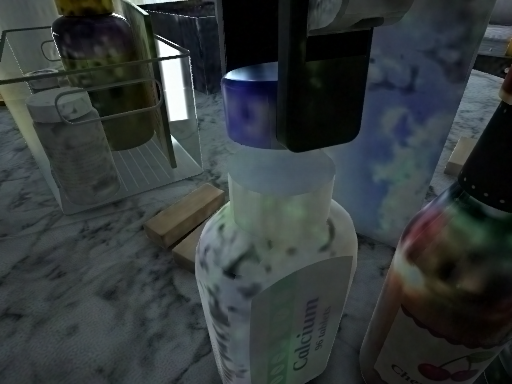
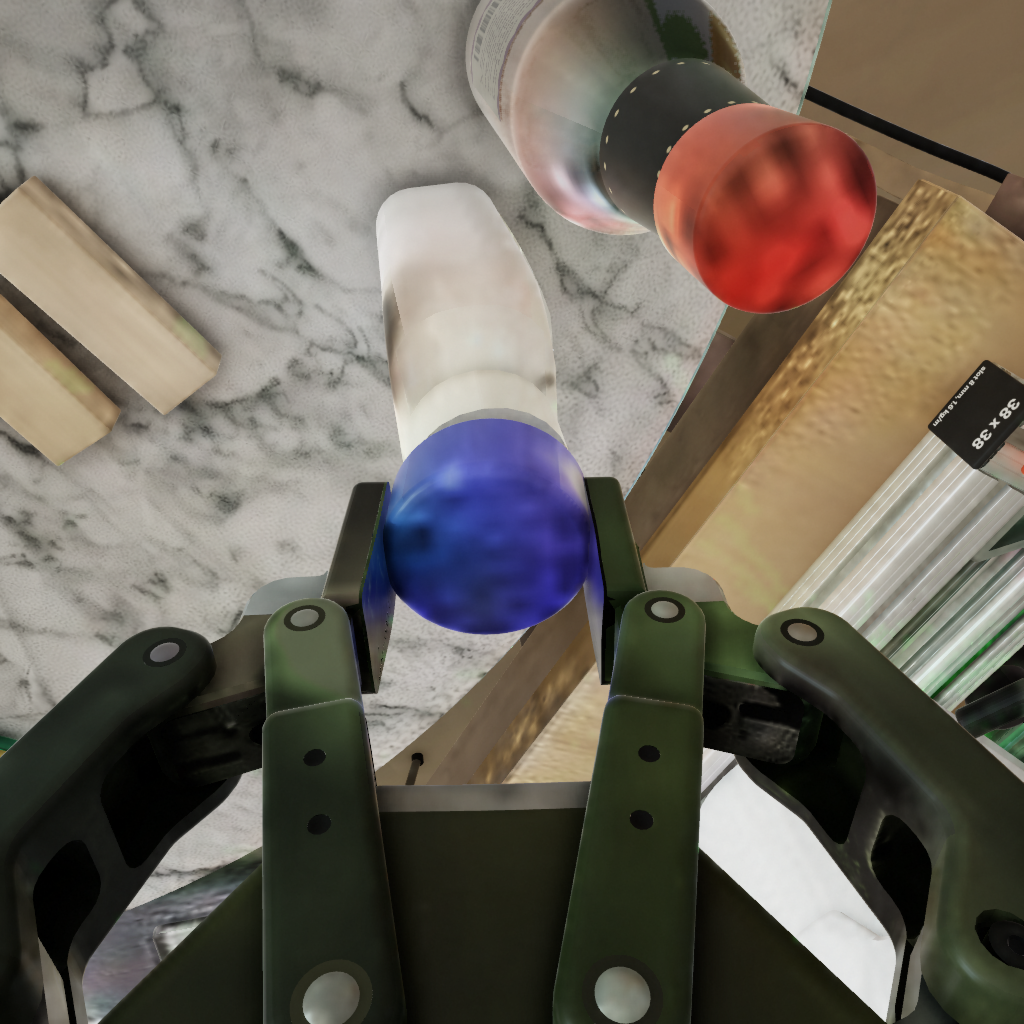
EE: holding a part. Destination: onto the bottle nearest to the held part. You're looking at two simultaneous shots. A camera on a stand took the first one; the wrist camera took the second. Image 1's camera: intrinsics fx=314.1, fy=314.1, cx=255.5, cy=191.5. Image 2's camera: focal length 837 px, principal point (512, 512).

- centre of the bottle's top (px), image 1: (280, 164)
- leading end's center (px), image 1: (288, 126)
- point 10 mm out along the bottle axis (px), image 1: (281, 137)
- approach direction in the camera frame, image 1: [0.01, 0.81, 0.59]
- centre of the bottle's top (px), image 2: (489, 483)
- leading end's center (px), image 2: (489, 505)
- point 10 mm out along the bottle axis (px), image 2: (496, 510)
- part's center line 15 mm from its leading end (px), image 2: (489, 552)
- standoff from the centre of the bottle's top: 0.012 m
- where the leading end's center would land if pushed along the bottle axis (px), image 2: (481, 472)
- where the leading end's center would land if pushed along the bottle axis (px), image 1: (286, 160)
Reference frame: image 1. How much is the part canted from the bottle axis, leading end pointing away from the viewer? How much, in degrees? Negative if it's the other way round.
-6
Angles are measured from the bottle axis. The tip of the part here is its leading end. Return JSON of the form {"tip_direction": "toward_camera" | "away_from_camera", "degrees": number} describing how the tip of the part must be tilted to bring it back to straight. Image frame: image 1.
{"tip_direction": "away_from_camera", "degrees": 6}
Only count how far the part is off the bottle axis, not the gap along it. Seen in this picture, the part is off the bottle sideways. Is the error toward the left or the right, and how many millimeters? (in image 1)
Toward the right, 2 mm
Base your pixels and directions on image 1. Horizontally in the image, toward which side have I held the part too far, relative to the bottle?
The right.
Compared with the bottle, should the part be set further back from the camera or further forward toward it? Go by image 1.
Further forward
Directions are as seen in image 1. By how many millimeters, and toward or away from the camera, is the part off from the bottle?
3 mm away from the camera.
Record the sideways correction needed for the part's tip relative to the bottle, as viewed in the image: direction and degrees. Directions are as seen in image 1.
Left, 4°
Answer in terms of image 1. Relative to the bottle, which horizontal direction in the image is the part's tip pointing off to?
Right
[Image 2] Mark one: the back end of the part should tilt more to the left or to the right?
right
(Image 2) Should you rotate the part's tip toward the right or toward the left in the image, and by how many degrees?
Toward the left, 8°
